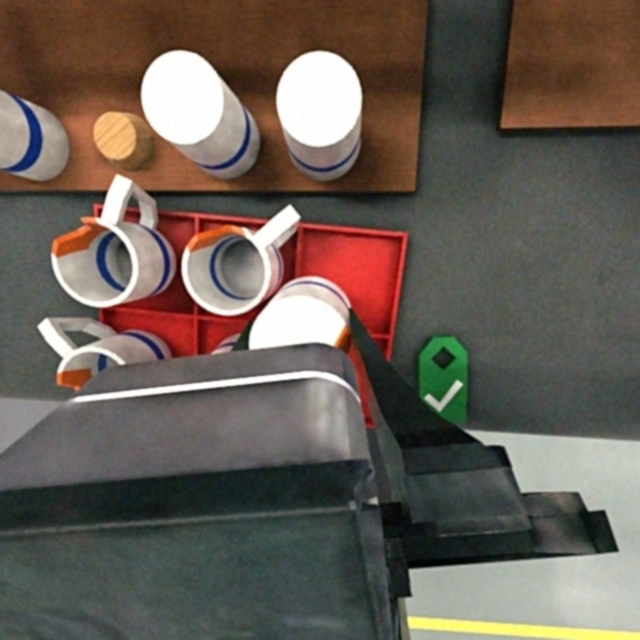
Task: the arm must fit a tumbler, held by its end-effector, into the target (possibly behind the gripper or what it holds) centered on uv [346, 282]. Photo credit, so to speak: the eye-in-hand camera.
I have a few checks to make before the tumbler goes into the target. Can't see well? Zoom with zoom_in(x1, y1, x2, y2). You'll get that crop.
zoom_in(150, 110, 450, 410)
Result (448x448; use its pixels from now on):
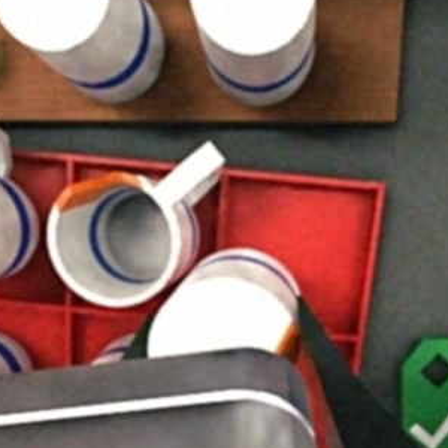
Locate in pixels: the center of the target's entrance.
(294, 257)
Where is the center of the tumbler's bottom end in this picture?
(240, 310)
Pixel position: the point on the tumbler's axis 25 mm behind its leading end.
(235, 323)
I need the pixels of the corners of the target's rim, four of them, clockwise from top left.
(226, 174), (378, 188), (357, 336), (215, 322)
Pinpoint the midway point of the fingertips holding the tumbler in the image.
(227, 316)
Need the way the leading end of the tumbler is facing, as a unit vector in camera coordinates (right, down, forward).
[0.04, -0.20, 0.98]
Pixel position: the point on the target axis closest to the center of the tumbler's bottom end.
(297, 269)
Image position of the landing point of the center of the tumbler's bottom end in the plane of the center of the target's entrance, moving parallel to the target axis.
(247, 291)
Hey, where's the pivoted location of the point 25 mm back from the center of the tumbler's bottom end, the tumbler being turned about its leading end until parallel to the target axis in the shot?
(234, 324)
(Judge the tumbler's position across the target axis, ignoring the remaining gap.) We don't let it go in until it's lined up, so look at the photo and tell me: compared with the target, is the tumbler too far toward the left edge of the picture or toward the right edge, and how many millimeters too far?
Toward the left edge, 23.8 mm
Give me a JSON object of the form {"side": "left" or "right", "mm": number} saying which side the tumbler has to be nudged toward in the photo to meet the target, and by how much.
{"side": "right", "mm": 23.8}
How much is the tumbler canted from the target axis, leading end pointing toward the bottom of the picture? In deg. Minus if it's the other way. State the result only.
+1
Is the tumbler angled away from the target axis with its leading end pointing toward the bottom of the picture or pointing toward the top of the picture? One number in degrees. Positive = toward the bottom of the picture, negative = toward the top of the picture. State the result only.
+1
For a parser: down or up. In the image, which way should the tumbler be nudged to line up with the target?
up
